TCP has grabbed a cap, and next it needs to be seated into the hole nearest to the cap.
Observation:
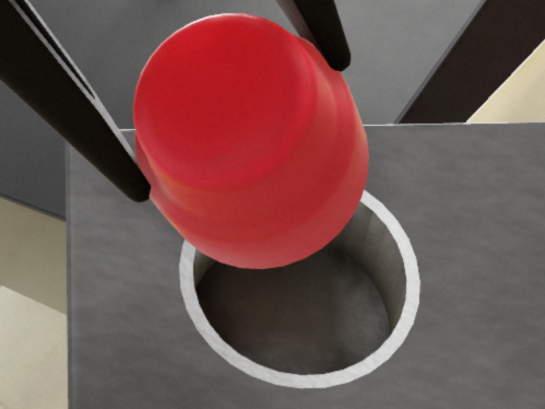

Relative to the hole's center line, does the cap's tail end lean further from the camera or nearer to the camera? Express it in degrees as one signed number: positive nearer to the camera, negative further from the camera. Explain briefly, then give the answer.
Leading end at (263, 163)
30 mm back along its center line: (223, 94)
If it were straight, that would be at (281, 45)
The difference has a component of 49.5 px nearer to the camera
At about 5.67 px/mm, that's 49.5 / 5.67 = 8.7 mm
Its tail end leans asin(8.7 / 30) = 17° that way, so its leading end points further from the camera
Final answer: 17
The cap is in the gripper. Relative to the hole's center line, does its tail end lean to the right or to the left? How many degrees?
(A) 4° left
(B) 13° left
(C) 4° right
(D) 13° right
B
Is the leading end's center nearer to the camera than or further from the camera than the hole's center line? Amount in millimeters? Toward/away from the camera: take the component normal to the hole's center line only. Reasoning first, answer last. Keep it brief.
Leading end at (263, 163), hole at (300, 273)
Gap along the axis ≈ 17.6 mm
Pushed straight in, it lands at (254, 222)
Its miss has a component of 41.6 px further from the camera
Scale that way ≈ 5.24 px/mm
Offset = 41.6 / 5.24 = 7.9 mm
Final answer: further, 7.9 mm
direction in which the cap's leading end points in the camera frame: [0.18, 0.36, 0.92]
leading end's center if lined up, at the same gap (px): (312, 216)
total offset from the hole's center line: 12.0 mm
